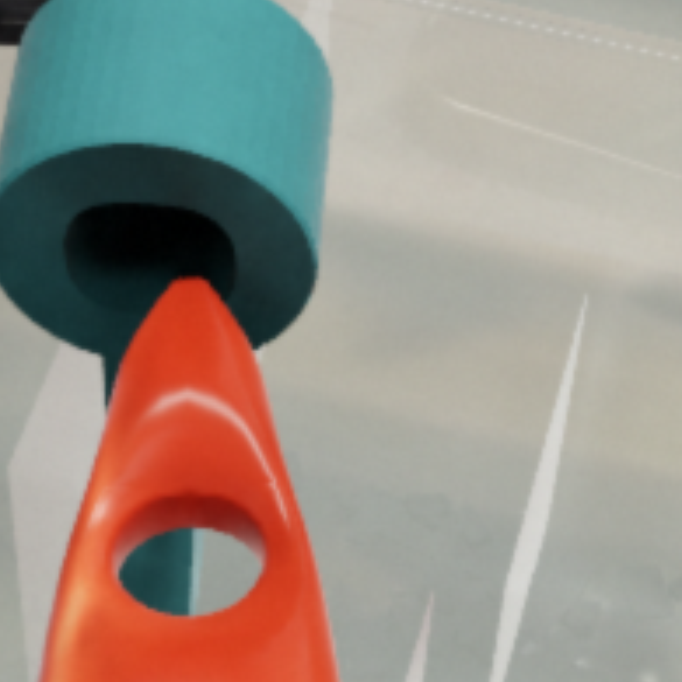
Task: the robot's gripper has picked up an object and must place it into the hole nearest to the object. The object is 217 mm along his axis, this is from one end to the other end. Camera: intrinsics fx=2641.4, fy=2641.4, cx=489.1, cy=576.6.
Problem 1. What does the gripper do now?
Tilt the object's rear end 5 deg to the left, pivoting on its leading end. Move the object 3.4 mm to the left and 2.2 mm nearer to the camera. Then guide it straight in.
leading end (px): (191, 291)
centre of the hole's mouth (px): (150, 260)
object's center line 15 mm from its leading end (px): (190, 443)
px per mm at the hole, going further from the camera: 8.8
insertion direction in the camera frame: [0.03, -0.81, 0.58]
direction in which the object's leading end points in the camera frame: [-0.06, -0.81, 0.58]
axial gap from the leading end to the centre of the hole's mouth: 0.5 mm
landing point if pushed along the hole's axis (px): (191, 285)
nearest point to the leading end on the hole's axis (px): (149, 265)
